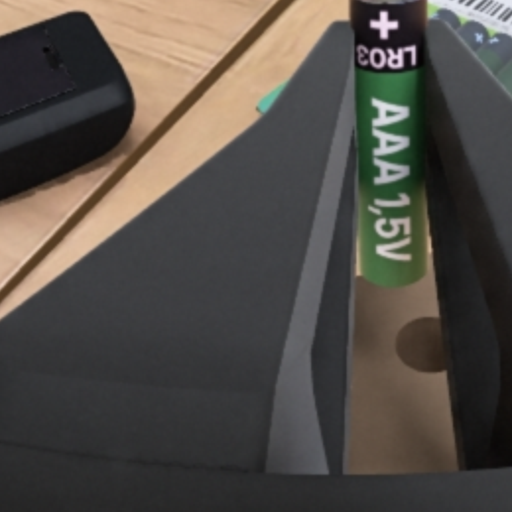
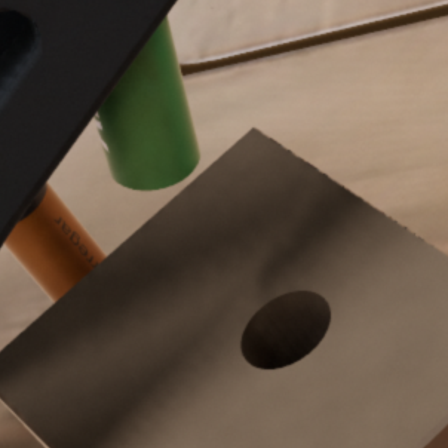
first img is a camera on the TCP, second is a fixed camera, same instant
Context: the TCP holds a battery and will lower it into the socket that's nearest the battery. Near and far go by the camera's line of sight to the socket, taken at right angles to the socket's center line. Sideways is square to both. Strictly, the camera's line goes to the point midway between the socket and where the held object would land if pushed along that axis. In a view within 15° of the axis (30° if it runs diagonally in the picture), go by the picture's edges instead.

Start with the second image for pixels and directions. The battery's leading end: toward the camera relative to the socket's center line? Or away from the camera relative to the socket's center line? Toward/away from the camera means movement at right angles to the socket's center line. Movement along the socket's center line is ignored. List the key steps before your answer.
The second image: lower end at (155, 165), socket at (285, 329)
The first image: lower end at (393, 269), socket at (430, 344)
Let g be the gap along the axis, d the offset away from the second image's camera, and s the offset to the right in the second image
s ≈ -0.8 mm
In the second image it looks 23.4 mm out along the axis: 0.75 g + 0.66 d = 23.4
In the first image it looks -6.0 mm across the axis (right is positive): -0.95 d - 0.3 s = -6.0
Solving: g = 25.4 mm, d = 6.6 mm
So: Away
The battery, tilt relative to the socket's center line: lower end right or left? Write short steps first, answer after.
Lower end at (155, 165)
10 mm back along its center line: (136, 92)
If it were straight, that would be at (110, 103)
The difference has a component of 28.0 px right
At about 9.27 px/mm, that's 28.0 / 9.27 = 3.0 mm
Its top leans asin(3.0 / 10) = 17° that way, so its lower end points left
So: Left
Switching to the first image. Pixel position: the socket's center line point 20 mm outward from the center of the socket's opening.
(434, 278)
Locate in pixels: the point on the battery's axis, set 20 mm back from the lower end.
(391, 153)
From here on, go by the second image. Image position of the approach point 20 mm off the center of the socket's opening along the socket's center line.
(205, 220)
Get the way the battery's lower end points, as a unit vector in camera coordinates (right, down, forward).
[0.07, 0.73, 0.68]
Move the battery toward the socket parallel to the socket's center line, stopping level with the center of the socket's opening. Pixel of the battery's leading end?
(259, 304)
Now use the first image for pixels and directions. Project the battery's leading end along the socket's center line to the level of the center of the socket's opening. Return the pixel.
(393, 355)
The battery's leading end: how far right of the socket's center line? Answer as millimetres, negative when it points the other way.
-6.1
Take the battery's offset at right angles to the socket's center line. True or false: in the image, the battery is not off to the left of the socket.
False
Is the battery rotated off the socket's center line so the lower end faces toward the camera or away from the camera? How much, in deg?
Toward, 18°
